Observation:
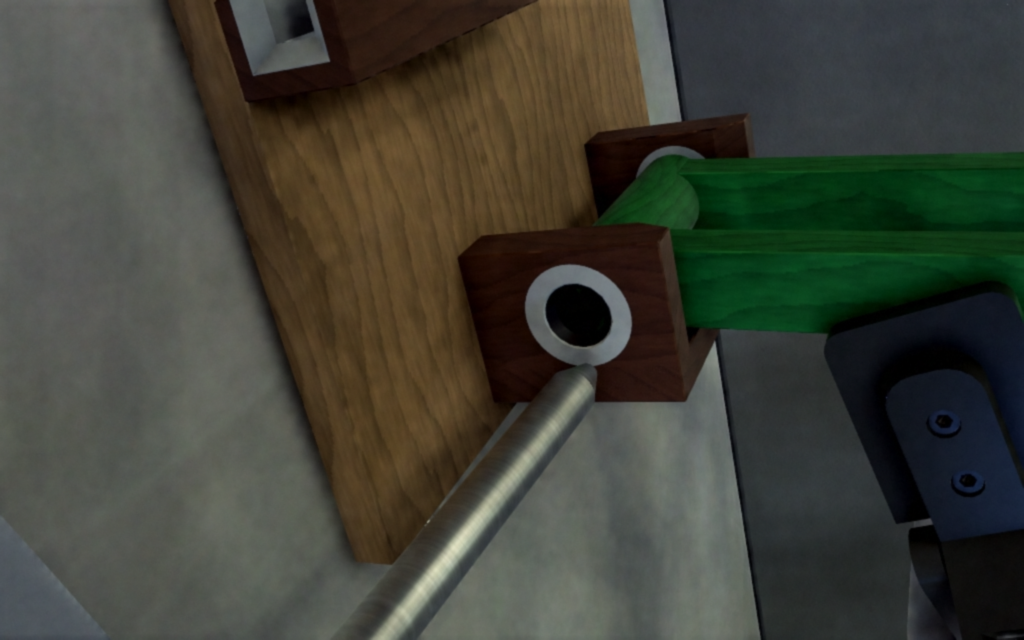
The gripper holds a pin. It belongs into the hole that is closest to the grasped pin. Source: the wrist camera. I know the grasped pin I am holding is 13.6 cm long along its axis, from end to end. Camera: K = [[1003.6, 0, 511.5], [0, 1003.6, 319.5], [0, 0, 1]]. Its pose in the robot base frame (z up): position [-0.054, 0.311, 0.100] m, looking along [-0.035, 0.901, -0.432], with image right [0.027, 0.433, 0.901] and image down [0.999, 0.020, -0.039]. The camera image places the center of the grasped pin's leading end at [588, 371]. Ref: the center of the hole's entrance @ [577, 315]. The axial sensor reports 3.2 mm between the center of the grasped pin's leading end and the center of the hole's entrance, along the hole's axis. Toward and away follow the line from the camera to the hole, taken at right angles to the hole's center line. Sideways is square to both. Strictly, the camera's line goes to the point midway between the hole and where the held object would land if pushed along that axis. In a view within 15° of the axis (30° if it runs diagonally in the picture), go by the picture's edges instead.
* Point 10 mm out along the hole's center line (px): [559, 339]
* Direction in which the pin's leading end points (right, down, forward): [0.45, -0.44, 0.78]
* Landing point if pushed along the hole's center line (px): [594, 363]

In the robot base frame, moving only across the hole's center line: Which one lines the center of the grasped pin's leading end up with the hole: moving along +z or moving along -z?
-z

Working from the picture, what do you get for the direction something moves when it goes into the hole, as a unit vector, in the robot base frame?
[-0.45, 0.89, 0.01]

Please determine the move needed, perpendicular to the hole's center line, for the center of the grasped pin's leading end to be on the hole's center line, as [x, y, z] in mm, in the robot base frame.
[-9.0, -4.5, -1.2]

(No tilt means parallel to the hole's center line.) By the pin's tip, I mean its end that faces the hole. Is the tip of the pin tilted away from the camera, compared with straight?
No

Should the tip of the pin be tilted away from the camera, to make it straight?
Yes

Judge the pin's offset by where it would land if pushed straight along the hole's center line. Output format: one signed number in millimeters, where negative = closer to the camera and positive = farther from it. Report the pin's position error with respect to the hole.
6.6

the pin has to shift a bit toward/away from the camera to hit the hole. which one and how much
toward, 6.6 mm

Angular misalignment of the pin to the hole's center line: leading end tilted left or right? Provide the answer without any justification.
Right

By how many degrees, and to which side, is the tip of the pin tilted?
3° to the right

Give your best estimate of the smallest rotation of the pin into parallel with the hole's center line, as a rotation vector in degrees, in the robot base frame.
[-4, -2, -1]

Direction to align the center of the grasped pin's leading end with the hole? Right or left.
Left
